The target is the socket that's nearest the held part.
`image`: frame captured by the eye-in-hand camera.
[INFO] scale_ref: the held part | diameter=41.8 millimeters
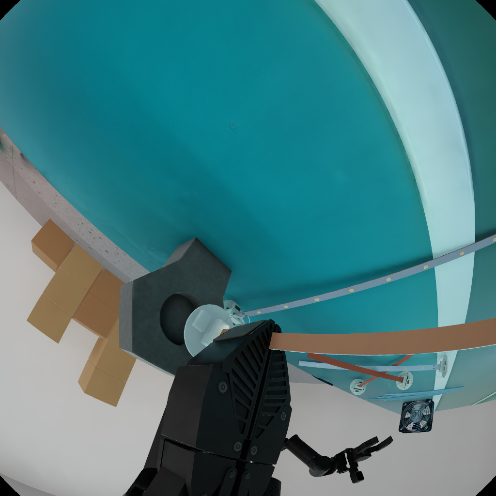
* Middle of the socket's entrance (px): [183, 319]
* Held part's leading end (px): [209, 333]
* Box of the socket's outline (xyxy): [159, 291, 205, 345]
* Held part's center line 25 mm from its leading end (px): [232, 336]
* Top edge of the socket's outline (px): [183, 292]
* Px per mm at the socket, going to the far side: 1.1
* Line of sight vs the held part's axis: 35 degrees
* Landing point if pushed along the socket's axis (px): [187, 333]
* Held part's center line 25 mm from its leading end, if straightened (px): [234, 333]
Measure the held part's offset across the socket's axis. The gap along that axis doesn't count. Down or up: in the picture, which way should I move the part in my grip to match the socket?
up
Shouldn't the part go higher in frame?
Yes
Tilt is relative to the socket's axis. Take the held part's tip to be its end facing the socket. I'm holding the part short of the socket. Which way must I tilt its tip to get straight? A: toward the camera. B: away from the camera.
A
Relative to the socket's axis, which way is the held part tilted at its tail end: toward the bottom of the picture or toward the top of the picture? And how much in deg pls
4 degrees down
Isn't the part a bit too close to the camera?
No
